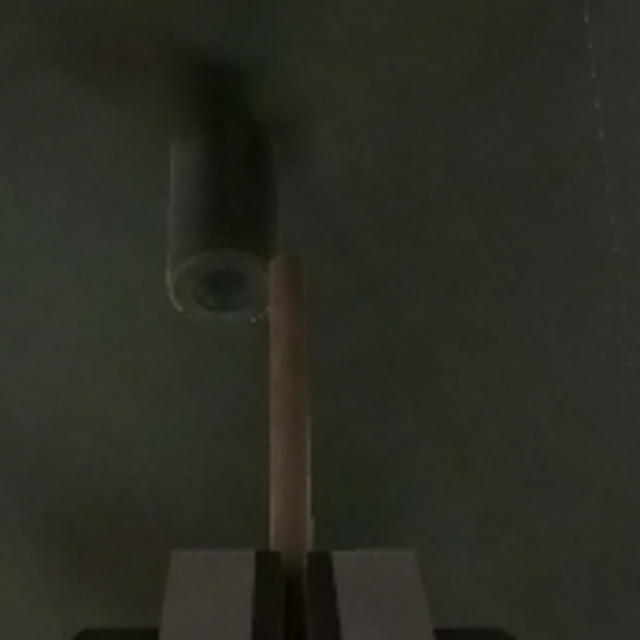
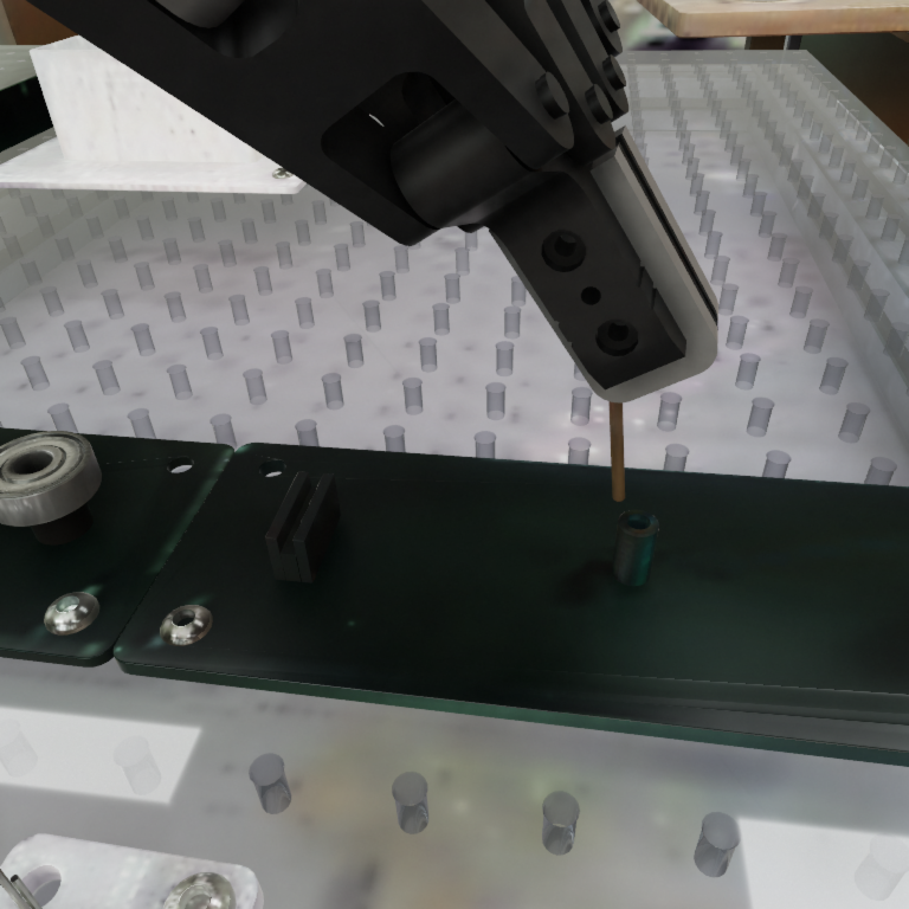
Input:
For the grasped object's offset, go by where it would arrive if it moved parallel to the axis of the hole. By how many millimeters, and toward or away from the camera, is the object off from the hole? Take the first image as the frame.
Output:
4.4 mm toward the camera.

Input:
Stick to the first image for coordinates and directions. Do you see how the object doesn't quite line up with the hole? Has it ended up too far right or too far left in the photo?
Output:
It's ended up too far right.

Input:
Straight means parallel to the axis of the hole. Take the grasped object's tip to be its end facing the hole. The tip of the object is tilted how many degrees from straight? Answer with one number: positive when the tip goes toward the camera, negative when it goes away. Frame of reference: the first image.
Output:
-7°

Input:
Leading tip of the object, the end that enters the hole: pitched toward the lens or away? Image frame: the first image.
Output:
Away
